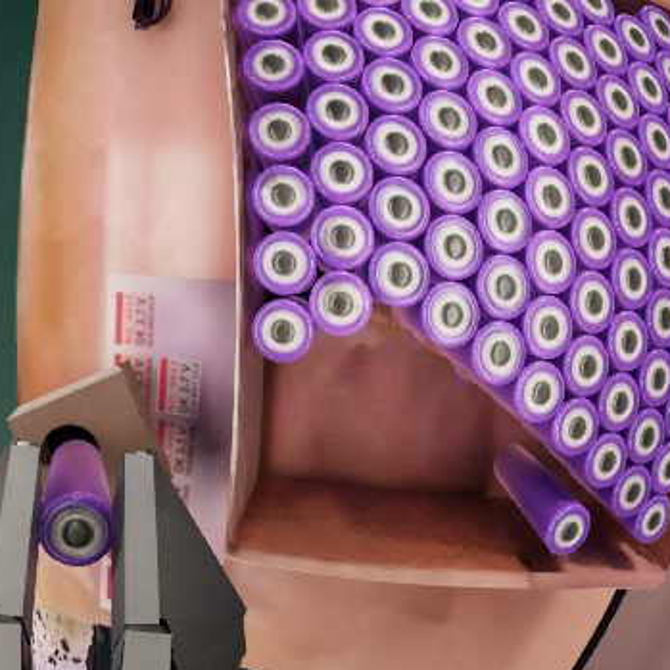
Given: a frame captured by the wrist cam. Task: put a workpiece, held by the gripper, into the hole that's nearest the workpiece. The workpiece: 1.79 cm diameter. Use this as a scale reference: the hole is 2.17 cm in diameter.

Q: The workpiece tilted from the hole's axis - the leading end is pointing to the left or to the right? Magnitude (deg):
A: 0°
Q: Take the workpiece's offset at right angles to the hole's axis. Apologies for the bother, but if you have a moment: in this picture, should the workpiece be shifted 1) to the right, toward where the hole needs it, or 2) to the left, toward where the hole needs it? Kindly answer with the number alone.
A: 2
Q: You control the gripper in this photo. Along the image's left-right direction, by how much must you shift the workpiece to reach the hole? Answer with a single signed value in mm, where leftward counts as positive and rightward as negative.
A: +3 mm
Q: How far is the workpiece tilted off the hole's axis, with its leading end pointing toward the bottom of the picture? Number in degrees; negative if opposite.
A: 1
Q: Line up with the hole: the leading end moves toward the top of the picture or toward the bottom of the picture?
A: Up
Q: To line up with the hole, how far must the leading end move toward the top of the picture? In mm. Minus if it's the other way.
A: 2
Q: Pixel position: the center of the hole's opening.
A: (69, 453)
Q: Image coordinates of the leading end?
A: (77, 463)
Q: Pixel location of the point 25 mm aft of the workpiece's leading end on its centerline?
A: (76, 483)
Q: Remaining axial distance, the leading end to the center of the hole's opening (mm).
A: Unclear when looking along the axis: roughly 0 to 13 mm. A side view would help.
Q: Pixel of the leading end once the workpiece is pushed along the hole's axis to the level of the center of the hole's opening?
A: (77, 459)
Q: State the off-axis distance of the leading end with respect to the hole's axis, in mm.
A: 3
